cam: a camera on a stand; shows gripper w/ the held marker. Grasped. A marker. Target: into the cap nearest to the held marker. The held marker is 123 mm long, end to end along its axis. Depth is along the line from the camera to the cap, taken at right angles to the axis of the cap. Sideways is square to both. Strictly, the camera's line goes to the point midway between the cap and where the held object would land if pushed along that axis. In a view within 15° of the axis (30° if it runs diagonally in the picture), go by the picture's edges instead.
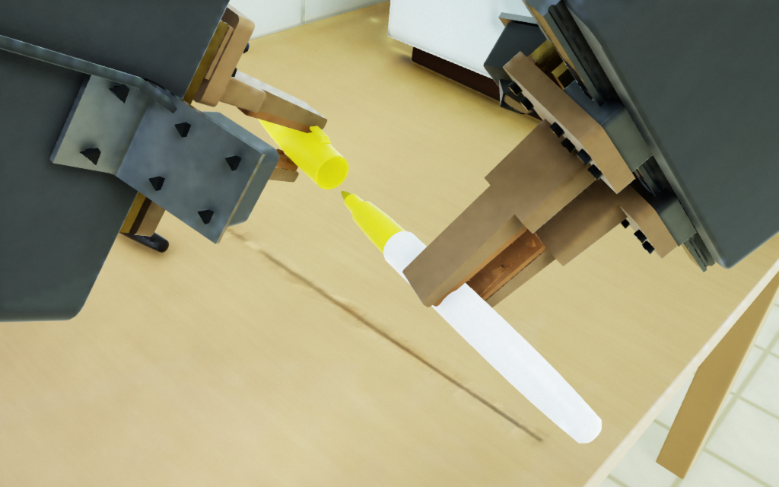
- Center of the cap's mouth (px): (332, 172)
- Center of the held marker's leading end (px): (342, 191)
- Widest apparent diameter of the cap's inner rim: 33 px
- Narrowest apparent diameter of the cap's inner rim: 25 px
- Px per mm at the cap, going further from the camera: 2.2
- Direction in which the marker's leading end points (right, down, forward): [-0.54, -0.52, 0.66]
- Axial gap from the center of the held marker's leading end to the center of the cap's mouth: 3.8 mm
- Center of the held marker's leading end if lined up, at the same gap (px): (337, 178)
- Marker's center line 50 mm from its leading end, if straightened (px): (422, 270)
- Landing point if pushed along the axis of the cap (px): (336, 186)

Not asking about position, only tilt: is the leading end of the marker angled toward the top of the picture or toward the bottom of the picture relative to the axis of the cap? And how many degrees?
0°

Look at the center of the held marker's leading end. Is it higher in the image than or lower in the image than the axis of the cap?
Lower

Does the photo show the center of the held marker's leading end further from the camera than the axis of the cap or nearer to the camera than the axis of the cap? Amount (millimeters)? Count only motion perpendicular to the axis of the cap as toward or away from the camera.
Further, 6.0 mm
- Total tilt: 1°
